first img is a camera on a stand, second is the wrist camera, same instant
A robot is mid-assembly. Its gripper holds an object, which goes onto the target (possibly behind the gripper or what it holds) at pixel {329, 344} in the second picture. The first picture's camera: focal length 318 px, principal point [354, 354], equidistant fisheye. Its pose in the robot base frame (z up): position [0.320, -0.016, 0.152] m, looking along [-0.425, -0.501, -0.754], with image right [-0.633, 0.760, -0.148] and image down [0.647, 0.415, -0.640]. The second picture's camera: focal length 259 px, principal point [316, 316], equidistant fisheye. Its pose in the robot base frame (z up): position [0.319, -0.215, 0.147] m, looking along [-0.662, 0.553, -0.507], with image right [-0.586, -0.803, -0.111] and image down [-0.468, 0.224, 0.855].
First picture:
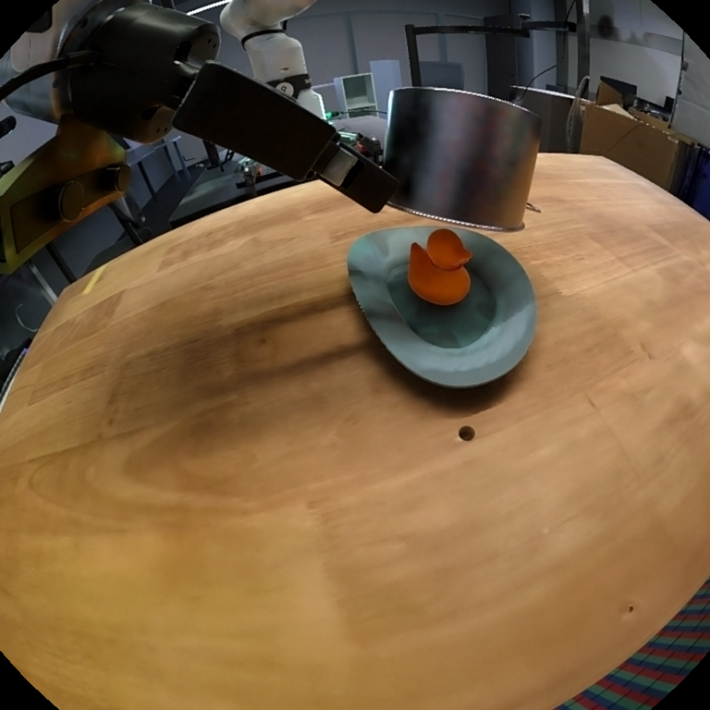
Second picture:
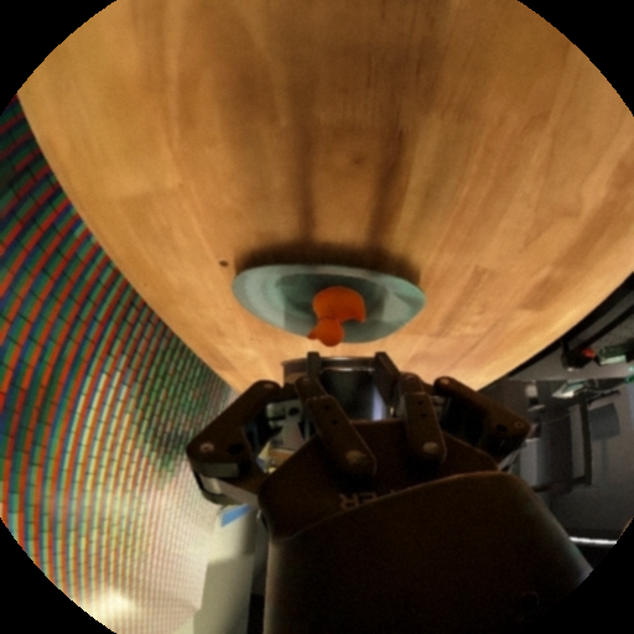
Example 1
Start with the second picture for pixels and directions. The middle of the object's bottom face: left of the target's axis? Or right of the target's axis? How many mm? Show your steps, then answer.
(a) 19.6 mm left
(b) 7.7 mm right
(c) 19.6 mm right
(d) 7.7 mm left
Leading end at [336, 363], target at [329, 344]
Gap along the axis ≈ 13.2 mm
Pushed straight on, it lands at [337, 349]
Its miss has a component of 8.9 px right
Scale that way ≈ 1.16 px/mm
Offset = 8.9 / 1.16 = 7.7 mm
=> b
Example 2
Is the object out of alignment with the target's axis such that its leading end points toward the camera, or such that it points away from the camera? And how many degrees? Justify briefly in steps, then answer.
If it were straight, the object would be seen about 69° from end-on
It's seen about 84° from end-on
Its tail end leans 84 - 69 = 15° away from the camera, so its leading end points toward the camera
=> 15 degrees toward
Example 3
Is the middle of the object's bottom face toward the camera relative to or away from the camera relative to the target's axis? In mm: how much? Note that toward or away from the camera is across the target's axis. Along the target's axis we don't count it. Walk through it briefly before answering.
The second picture: leading end at [336, 363], target at [329, 344]
The first picture: leading end at [450, 206], target at [444, 232]
Let g be the gap along the axis, d the offset away from the second picture's camera, and s the offset to the right in the second picture
s ≈ 7.7 mm
In the second picture it looks 15.6 mm out along the axis: 0.91 g + 0.42 d - 0.01 s = 15.6
In the first picture it looks 4.1 mm across the axis (right is positive): 0.88 d - 0.48 s = 4.1
Solving: g = 13.1 mm, d = 8.9 mm
=> 8.9 mm away
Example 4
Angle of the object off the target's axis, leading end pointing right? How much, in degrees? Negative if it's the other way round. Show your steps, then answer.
Leading end at [336, 363]
30 mm back along its center line: [337, 398]
If it were straight, that would be at [333, 397]
The difference has a component of 3.8 px right
At about 1.2 px/mm, that's 3.8 / 1.2 = 3.2 mm
Its tail end leans asin(3.2 / 30) = 6° that way, so its leading end points left
=> -6
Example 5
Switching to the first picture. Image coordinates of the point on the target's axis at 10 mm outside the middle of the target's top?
[444, 217]
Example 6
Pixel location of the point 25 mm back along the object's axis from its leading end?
[456, 169]
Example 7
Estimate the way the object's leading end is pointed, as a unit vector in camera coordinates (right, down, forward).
[-0.06, 0.76, 0.64]
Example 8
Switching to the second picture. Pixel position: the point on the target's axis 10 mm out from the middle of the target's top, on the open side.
[328, 355]
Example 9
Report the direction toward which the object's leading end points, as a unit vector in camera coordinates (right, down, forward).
[0.00, -0.96, 0.29]
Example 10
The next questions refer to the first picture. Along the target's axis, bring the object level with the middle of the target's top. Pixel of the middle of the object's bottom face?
[450, 224]
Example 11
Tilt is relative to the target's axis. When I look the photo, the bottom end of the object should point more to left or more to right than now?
right
